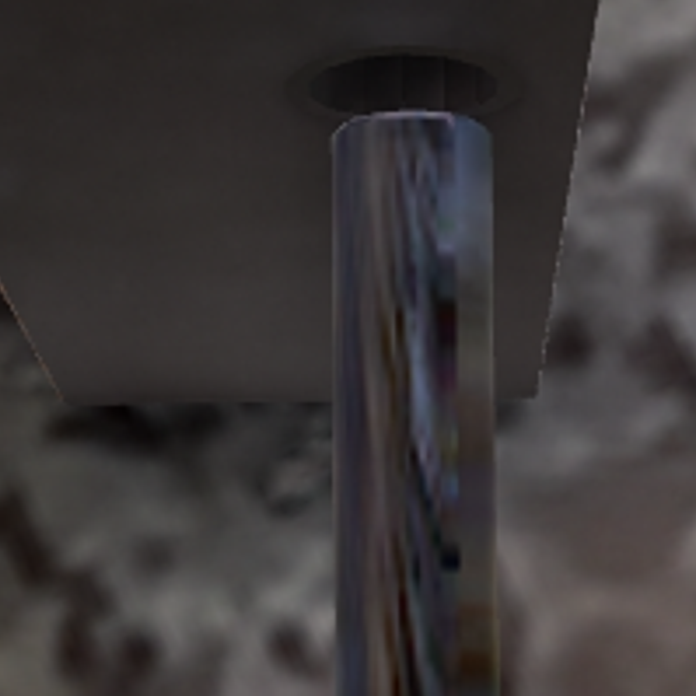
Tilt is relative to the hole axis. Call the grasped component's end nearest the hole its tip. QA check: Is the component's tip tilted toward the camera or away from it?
The tip is tilted 6° toward the camera.
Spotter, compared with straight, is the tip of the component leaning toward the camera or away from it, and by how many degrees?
Toward the camera, 6°
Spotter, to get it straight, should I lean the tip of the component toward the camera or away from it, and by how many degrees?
Away from the camera, 6°
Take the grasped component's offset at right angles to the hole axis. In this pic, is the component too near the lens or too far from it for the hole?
Too far
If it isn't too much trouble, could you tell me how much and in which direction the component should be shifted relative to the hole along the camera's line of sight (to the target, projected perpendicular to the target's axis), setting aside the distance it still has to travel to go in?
2.3 mm toward the camera
